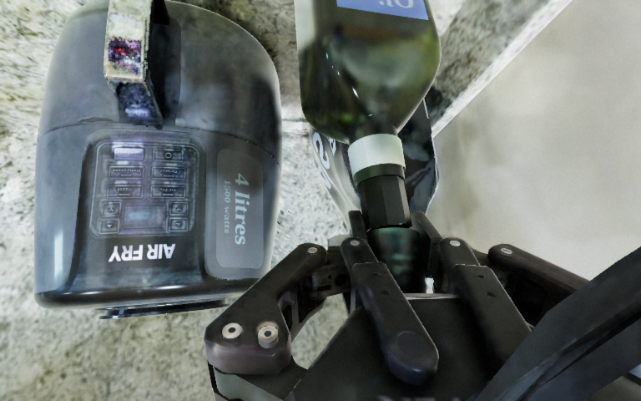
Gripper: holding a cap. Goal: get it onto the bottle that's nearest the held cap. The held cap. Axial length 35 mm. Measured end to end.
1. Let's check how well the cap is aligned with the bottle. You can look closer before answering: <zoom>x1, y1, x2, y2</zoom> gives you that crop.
<zoom>340, 210, 440, 310</zoom>
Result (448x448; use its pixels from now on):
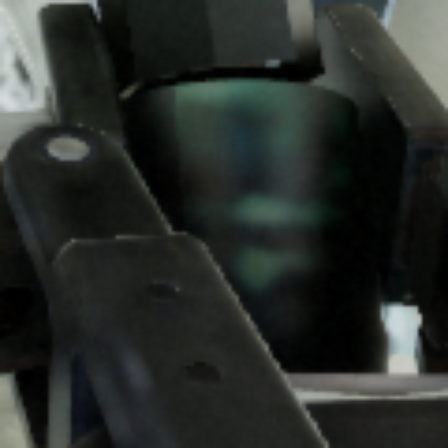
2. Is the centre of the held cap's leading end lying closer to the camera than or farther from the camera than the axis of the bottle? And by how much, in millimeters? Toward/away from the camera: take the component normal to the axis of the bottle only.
Unclear from this view: probably between 6 mm closer and 4 mm farther. I'd look again from closer, or from another side.
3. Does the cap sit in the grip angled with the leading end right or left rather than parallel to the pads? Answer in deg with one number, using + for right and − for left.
0
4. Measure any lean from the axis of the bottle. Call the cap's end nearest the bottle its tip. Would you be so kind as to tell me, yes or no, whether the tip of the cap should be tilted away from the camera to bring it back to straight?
No
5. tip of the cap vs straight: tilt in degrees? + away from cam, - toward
+6°
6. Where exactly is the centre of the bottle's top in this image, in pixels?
[215, 87]
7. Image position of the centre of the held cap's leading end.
[223, 119]
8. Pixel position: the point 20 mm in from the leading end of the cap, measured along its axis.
[238, 289]
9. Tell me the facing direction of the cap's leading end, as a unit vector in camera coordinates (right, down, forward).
[0.01, -0.92, 0.40]
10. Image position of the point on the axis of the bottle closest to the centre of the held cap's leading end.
[221, 120]
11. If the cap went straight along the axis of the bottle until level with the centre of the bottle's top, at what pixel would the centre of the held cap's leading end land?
[218, 86]
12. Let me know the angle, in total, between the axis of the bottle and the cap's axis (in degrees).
7°
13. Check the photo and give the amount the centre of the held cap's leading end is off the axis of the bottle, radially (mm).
1 mm
